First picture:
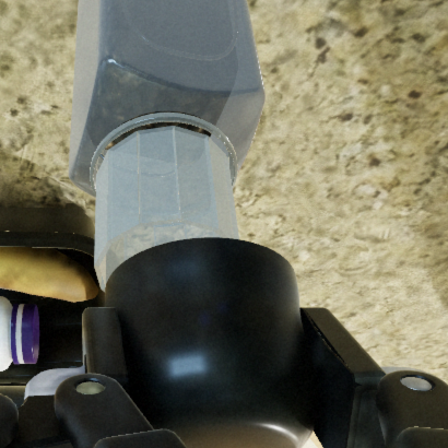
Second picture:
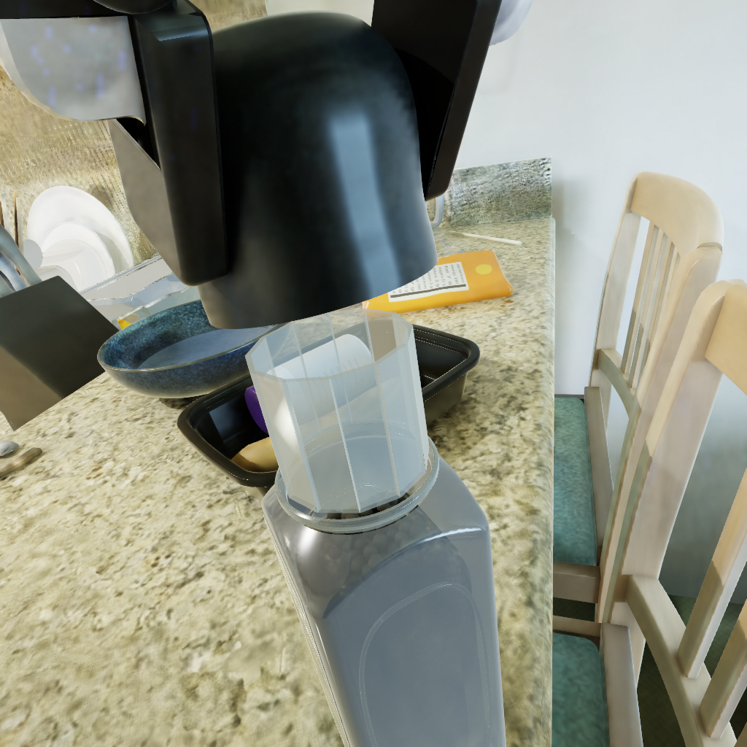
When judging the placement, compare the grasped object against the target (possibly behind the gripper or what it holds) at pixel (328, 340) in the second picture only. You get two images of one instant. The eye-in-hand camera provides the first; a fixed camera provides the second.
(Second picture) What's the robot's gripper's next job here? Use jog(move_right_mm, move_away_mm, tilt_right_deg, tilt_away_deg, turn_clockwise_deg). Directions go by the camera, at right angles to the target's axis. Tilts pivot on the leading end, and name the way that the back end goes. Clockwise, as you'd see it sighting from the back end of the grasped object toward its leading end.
jog(-1.5, 13.9, 4, -6, 0)
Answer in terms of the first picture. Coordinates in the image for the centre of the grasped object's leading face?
[199, 291]
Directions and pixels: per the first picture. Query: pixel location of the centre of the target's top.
[168, 270]
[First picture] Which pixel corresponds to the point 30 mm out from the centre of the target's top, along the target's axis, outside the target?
[173, 362]
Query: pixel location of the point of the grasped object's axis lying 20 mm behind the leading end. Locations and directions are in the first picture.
[204, 365]
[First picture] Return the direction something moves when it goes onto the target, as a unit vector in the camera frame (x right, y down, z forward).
[0.03, -0.80, 0.60]
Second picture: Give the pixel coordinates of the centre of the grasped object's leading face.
[323, 285]
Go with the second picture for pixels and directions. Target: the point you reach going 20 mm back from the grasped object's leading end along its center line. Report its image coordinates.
[293, 182]
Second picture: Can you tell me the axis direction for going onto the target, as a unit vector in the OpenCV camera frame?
[0.16, 0.88, 0.45]
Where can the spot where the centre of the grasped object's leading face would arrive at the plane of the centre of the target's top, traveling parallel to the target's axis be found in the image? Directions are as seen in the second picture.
[340, 363]
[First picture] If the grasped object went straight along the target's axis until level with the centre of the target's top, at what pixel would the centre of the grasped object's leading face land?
[194, 239]
